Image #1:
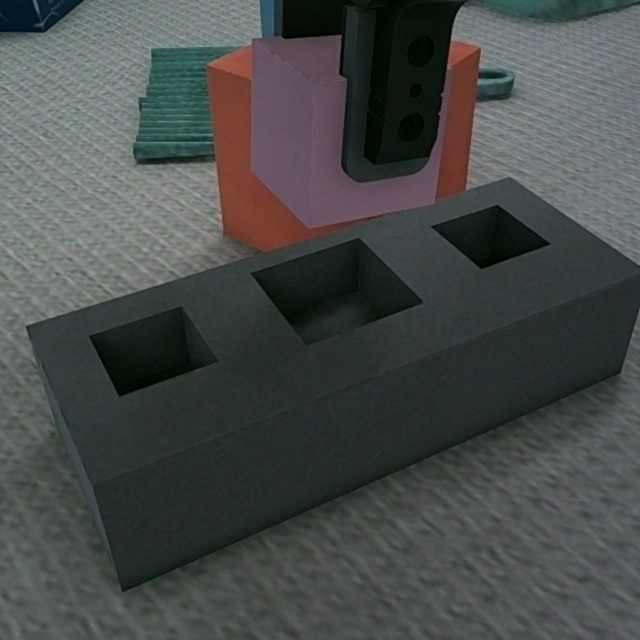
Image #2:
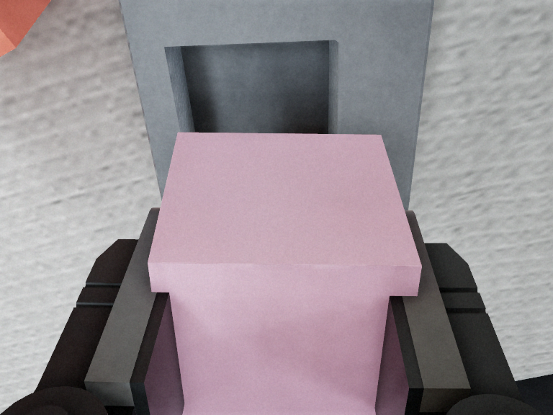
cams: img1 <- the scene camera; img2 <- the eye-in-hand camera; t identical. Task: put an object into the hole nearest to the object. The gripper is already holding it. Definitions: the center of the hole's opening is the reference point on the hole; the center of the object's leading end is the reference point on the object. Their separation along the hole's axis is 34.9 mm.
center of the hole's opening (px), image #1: (335, 287)
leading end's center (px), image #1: (340, 187)
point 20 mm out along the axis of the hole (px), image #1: (335, 227)
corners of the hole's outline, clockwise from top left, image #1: (247, 272), (359, 237), (426, 302), (306, 345)
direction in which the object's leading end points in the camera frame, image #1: [-0.05, 0.83, 0.56]
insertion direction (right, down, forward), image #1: [0.01, 0.78, 0.63]
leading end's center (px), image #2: (281, 217)
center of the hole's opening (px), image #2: (257, 118)
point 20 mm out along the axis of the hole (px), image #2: (258, 169)
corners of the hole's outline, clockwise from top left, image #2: (164, 46), (339, 37), (336, 179), (189, 187)
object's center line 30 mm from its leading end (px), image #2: (278, 335)
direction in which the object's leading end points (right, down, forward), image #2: [0.02, -0.56, 0.83]
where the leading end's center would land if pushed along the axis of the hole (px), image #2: (276, 120)
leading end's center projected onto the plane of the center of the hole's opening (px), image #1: (340, 295)
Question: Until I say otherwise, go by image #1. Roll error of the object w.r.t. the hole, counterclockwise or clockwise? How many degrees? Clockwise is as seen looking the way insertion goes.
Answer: clockwise, 2°
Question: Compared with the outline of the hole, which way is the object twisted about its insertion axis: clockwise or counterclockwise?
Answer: It's twisted clockwise.
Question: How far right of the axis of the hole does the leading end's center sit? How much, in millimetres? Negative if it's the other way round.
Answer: 1.5
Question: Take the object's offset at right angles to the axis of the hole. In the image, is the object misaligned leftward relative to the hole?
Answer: No
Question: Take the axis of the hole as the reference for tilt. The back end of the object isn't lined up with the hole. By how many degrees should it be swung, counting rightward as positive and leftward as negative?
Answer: -3°
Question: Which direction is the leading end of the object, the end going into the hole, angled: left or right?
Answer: left
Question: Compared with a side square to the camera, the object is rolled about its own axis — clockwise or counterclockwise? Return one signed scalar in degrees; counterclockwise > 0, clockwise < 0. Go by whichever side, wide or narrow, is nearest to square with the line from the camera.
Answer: 30
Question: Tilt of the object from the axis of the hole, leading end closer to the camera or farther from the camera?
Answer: closer
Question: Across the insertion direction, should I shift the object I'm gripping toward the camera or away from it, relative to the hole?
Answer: I should shift it away from the camera.
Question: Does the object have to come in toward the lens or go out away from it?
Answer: out
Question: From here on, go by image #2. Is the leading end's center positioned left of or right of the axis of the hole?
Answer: right
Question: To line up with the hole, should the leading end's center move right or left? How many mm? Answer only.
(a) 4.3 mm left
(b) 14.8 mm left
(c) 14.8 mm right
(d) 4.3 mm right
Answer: a
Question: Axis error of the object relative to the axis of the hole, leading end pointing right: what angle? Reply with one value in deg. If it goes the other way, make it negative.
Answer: 3
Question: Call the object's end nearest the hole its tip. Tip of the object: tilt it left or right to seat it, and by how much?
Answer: Left by 3°
